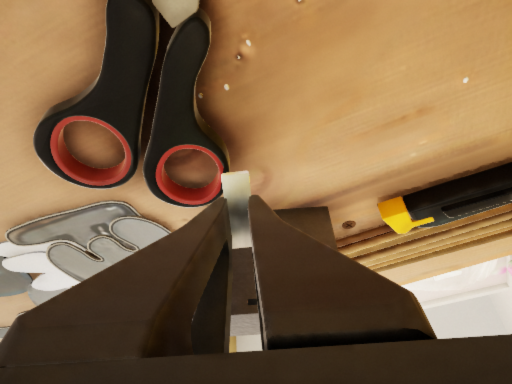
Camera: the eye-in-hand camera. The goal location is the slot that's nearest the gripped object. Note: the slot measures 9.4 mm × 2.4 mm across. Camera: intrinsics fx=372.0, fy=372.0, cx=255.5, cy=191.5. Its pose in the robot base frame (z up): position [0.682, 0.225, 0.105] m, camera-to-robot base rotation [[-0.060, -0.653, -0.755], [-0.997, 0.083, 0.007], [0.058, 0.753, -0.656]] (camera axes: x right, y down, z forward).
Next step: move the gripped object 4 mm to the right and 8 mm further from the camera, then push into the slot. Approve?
No. That move goes the wrong way. Swing the gripped object's rear end 13.5° nearer to the camera, pivoting on its leading end. Move the gripped object 4 mm to the right and 8 mm nearer to the camera. Then push it straight in.

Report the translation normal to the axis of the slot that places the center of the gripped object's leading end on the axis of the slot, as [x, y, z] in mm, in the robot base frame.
[-0.1, -4.3, 7.7]

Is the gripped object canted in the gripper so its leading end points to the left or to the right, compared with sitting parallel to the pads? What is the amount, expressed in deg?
0.6° right

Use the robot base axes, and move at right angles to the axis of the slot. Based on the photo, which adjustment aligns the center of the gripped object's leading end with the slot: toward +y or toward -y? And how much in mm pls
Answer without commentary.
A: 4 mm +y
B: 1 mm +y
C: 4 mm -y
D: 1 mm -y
C

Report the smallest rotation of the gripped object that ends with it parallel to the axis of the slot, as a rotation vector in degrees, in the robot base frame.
[0, -13, -2]
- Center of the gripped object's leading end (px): x=243, y=246
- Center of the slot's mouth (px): x=259, y=301
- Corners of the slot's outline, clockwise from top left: x=247, y=299, x=271, y=297, x=272, y=303, x=247, y=305
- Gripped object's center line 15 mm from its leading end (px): x=239, y=212
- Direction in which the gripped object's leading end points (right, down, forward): [0.08, 0.81, 0.58]
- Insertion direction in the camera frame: [0.03, 0.66, 0.75]
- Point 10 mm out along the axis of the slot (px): x=259, y=289
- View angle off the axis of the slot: 24.6°
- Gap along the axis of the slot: 27 mm
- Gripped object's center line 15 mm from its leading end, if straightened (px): x=240, y=220
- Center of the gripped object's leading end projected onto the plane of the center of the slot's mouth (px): x=247, y=283
